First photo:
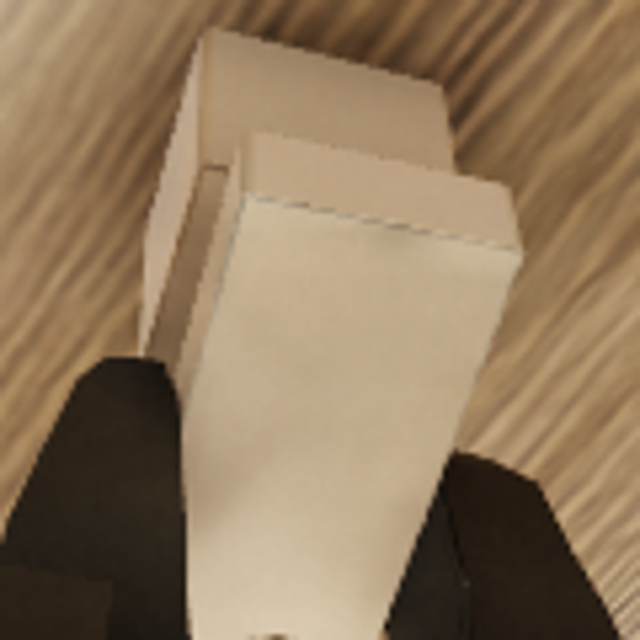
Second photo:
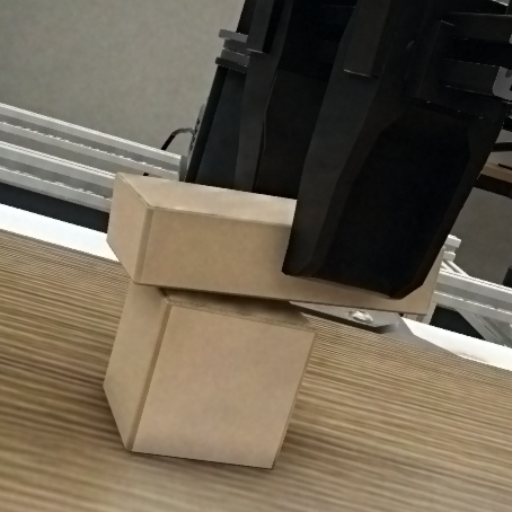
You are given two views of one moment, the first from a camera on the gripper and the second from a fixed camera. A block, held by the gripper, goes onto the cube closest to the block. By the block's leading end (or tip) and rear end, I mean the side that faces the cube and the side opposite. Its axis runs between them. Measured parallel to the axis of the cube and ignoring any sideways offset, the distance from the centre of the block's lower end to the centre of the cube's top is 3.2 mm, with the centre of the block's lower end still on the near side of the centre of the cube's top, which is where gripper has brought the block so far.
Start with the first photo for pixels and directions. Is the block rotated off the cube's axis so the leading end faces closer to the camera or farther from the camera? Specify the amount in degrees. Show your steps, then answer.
If it were straight, the block would be seen about 39° from end-on
It's seen about 35° from end-on
Its rear end leans 39 - 35 = 4° closer to the camera, so its leading end points farther from the camera
Answer: 4° farther

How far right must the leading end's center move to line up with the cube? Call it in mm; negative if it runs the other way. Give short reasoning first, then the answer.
Leading end at [302, 393], cube at [297, 305]
Gap along the axis ≈ 3.2 mm
Pushed straight on, it lands at [302, 375]
Its miss has a component of 4.4 px right
Scale that way ≈ 9.1 px/mm
Offset = 4.4 / 9.1 = 0.5 mm
Answer: -0.5

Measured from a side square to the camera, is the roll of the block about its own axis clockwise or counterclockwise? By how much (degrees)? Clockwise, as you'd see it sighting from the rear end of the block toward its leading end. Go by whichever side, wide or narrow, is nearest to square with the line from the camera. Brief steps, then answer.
Across its leading end, its midline runs from [176, 368] to [426, 417]
Square to the camera, that would run from [173, 401] to [432, 385]
So it's rolled about 18° clockwise
Answer: 18° clockwise

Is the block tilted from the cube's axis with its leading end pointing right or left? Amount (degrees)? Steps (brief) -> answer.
Leading end at [302, 393]
10 mm back along its center line: [306, 447]
If it were straight, that would be at [303, 453]
The difference has a component of 2.4 px right
At about 9.47 px/mm, that's 2.4 / 9.47 = 0.3 mm
Its rear end leans asin(0.3 / 10) = 2° that way, so its leading end points left
Answer: 2° left

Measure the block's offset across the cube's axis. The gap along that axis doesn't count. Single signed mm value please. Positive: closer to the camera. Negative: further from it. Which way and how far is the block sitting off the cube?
-9.7
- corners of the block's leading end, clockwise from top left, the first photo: [242, 124], [511, 184], [352, 614], [121, 572]
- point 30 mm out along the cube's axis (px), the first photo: [299, 494]
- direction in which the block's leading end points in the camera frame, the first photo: [0.01, -0.54, 0.84]
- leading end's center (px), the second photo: [266, 278]
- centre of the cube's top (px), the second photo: [224, 290]
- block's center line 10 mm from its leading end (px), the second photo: [277, 230]
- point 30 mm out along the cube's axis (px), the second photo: [270, 136]
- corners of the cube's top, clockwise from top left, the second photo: [134, 253], [271, 282], [323, 330], [166, 300]
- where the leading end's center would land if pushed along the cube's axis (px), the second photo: [262, 293]

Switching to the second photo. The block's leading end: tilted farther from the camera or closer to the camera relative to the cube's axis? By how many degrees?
2° farther

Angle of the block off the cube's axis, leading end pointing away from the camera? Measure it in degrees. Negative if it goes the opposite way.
2
